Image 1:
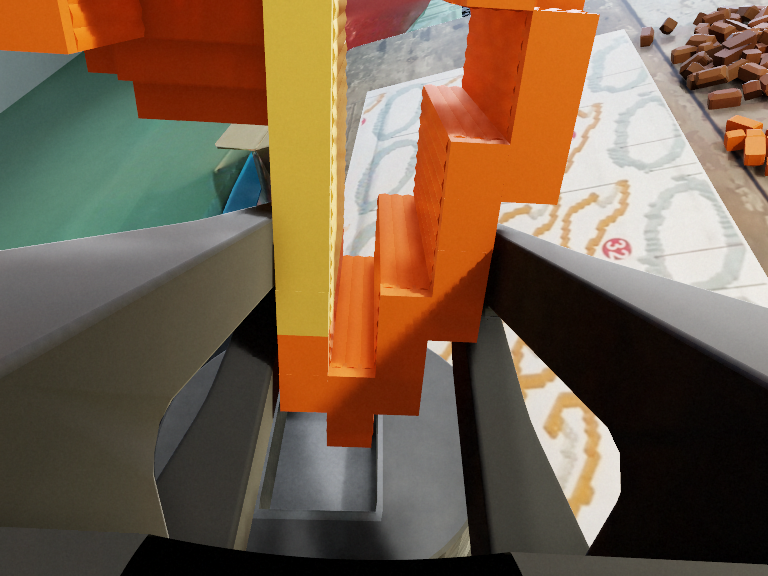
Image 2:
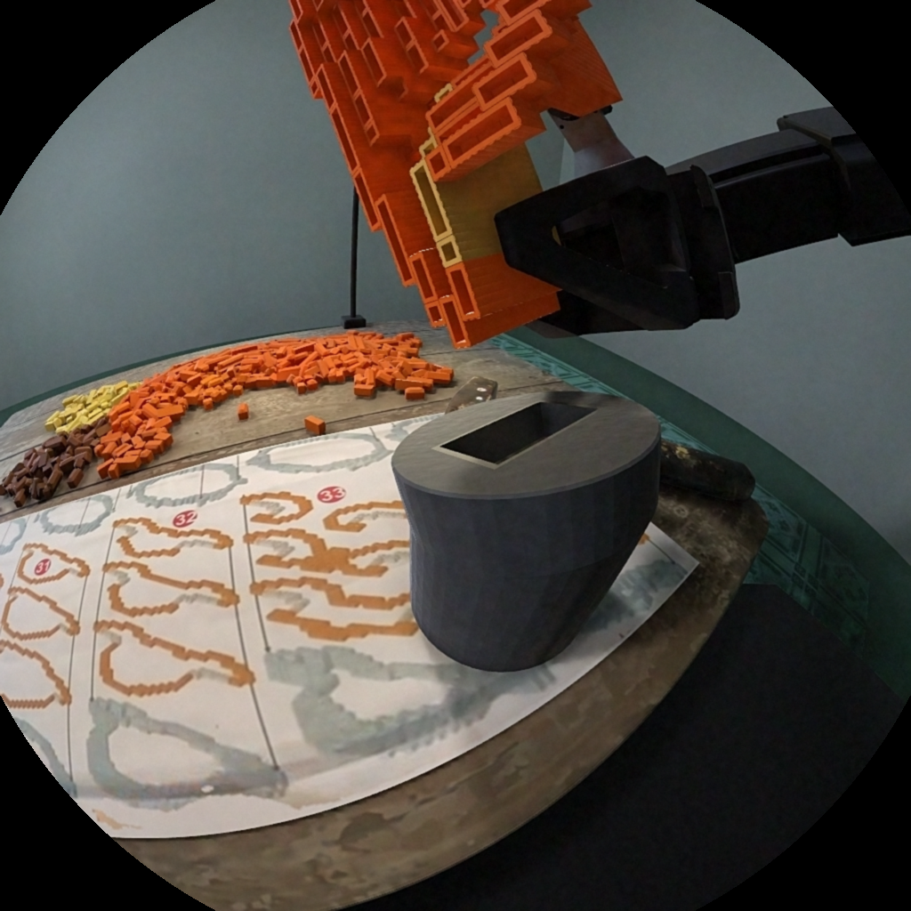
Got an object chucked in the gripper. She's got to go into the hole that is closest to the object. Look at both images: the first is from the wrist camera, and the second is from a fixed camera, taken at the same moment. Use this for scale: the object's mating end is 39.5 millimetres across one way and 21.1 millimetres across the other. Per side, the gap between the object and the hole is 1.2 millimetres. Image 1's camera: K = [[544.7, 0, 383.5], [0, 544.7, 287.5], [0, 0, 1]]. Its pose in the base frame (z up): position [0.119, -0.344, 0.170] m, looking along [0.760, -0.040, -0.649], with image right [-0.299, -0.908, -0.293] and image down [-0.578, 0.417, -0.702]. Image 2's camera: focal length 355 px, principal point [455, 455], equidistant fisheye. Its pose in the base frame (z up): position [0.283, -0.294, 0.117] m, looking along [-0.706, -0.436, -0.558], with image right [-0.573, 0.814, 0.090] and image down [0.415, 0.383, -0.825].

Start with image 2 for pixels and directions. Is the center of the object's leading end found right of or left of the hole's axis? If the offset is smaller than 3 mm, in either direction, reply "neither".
neither

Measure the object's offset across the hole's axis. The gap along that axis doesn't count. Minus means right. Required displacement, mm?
1.8 mm

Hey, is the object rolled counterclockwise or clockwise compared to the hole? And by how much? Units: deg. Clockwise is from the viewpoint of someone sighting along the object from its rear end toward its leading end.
0 degrees

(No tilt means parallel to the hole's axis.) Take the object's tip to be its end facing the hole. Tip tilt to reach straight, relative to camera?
5° toward the camera.

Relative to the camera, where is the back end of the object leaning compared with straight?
Toward the camera

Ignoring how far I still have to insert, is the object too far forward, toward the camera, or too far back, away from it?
It's too far back.

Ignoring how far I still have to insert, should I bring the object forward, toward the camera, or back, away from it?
I should bring it forward.

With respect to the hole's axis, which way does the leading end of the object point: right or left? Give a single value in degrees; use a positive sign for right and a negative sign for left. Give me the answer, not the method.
6

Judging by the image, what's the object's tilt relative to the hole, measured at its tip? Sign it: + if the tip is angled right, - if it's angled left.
6°
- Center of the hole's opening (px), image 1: [326, 425]
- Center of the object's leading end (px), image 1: [353, 369]
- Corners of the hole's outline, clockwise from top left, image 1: [288, 359], [378, 362], [377, 511], [257, 508]
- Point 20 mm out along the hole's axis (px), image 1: [324, 362]
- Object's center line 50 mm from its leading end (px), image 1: [364, 89]
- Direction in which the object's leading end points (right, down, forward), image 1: [-0.06, 0.87, 0.49]
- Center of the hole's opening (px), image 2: [523, 426]
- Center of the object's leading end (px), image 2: [513, 327]
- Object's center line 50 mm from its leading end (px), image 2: [459, 167]
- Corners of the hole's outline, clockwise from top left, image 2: [439, 446], [539, 401], [598, 408], [497, 464]
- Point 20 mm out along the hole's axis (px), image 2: [511, 355]
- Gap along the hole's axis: 26.9 mm
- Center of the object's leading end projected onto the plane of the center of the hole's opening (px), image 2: [527, 414]
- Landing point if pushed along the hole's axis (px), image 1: [351, 458]

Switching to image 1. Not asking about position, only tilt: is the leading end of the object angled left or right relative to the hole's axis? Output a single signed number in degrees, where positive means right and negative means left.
-1
